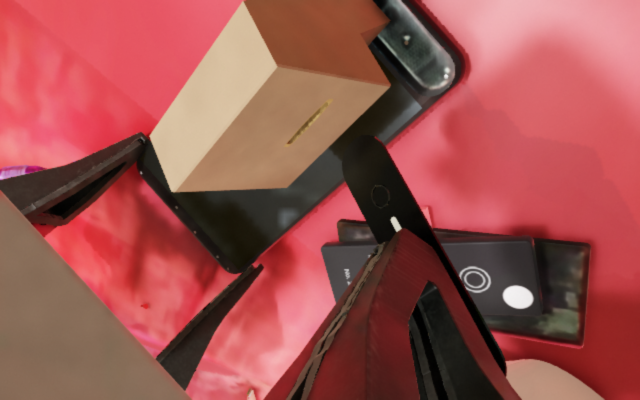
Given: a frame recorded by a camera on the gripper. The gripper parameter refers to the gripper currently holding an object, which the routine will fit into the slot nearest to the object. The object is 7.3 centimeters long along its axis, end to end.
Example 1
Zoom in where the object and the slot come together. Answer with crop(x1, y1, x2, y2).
crop(220, 20, 460, 260)
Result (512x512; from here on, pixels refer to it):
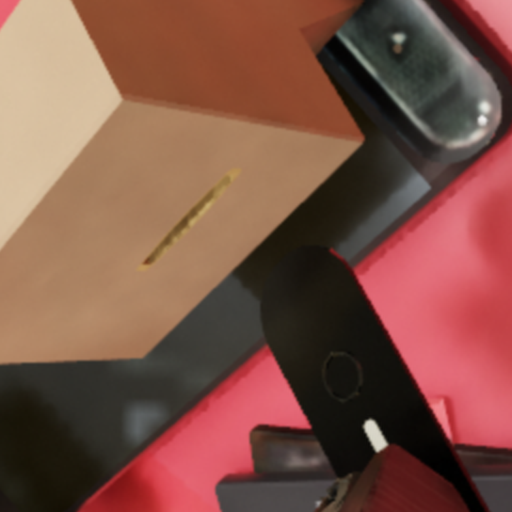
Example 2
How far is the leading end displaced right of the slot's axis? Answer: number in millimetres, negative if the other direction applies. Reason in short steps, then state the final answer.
Leading end at (282, 260), slot at (187, 221)
Gap along the axis ≈ 11.2 mm
Pushed straight in, it lands at (245, 192)
Its miss has a component of 64.4 px right
Scale that way ≈ 7.53 px/mm
Offset = 64.4 / 7.53 = 8.6 mm
So: 8.6
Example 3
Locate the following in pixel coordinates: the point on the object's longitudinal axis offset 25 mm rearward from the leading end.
(372, 425)
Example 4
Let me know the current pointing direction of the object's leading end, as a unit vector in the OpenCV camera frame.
[-0.43, -0.85, 0.32]
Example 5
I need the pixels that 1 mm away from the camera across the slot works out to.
3.5
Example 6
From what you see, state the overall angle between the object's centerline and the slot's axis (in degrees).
1°
